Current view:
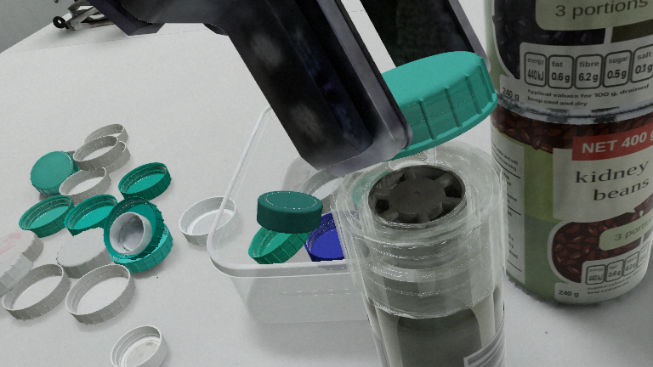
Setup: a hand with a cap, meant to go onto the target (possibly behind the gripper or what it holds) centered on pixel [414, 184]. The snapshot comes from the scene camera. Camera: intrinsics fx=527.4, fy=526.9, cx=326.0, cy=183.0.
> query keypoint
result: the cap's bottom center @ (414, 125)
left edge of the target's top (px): (328, 197)
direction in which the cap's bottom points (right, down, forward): [0.38, 0.86, 0.33]
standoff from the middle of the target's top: 19.0 mm
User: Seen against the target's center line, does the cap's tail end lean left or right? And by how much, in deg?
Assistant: 11 deg left
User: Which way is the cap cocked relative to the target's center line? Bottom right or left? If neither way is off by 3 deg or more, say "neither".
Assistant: right
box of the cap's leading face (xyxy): [337, 90, 498, 164]
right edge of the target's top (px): (505, 171)
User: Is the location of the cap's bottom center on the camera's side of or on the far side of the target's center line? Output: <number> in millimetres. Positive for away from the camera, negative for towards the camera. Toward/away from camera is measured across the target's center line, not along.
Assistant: -0.9
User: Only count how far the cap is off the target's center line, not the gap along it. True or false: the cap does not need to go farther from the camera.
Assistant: False
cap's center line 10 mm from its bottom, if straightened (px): (409, 89)
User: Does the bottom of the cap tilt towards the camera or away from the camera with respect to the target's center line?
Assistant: towards
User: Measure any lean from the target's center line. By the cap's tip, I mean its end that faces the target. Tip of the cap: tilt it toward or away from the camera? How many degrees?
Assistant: Away, 14°
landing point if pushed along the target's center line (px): (423, 185)
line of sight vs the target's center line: 53 deg
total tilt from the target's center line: 18 deg
